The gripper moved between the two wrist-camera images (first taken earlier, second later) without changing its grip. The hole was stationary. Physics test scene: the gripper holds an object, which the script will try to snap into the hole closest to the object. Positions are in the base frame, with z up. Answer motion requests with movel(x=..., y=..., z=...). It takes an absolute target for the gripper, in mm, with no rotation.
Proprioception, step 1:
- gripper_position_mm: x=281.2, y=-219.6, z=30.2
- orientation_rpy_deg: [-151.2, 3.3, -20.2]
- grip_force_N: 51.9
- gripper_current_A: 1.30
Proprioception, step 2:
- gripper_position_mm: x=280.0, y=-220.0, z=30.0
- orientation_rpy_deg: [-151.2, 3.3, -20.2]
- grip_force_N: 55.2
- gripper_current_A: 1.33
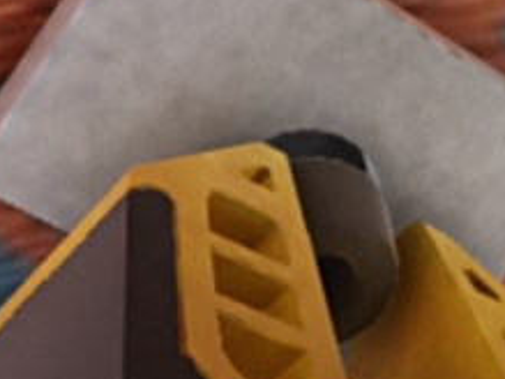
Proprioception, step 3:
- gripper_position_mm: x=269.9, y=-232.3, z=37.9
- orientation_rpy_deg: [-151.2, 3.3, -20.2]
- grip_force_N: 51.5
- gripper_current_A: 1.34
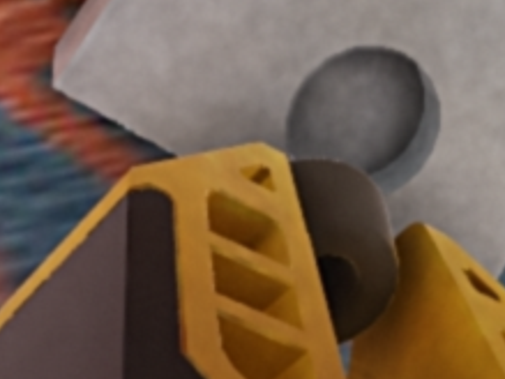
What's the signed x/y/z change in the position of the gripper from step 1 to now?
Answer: x=-11.3, y=-12.7, z=7.7
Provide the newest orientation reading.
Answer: [-151.2, 3.3, -20.2]
